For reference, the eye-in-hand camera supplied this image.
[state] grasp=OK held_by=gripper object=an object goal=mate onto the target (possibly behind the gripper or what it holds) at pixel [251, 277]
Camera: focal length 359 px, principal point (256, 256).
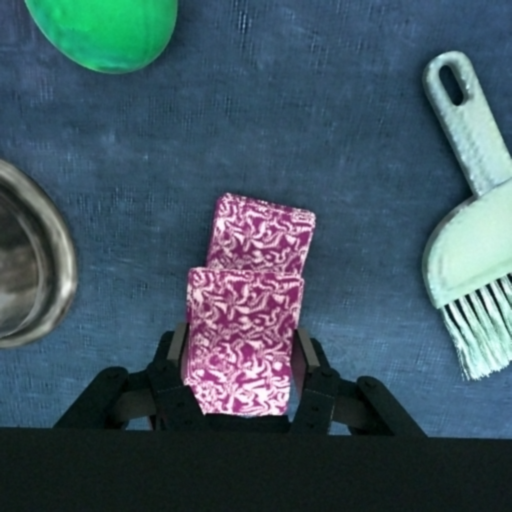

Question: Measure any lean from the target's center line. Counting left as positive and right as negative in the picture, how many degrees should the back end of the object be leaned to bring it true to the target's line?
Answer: 6°
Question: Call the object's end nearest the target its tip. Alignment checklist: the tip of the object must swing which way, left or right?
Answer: right
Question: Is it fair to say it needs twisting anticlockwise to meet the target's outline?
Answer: No
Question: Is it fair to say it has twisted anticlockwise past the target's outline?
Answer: Yes
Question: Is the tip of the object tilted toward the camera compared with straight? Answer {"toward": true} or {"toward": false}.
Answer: {"toward": false}
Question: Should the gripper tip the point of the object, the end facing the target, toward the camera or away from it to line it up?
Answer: Toward the camera
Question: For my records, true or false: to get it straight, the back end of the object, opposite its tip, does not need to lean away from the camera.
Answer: False
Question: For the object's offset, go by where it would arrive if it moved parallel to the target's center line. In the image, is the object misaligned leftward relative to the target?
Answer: Yes
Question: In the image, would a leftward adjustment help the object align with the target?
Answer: No
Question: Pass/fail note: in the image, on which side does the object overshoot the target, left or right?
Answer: Left
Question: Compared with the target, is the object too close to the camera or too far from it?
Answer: Too far
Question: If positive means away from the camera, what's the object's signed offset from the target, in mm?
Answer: +29.1 mm
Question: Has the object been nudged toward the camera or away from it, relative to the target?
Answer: Away from it
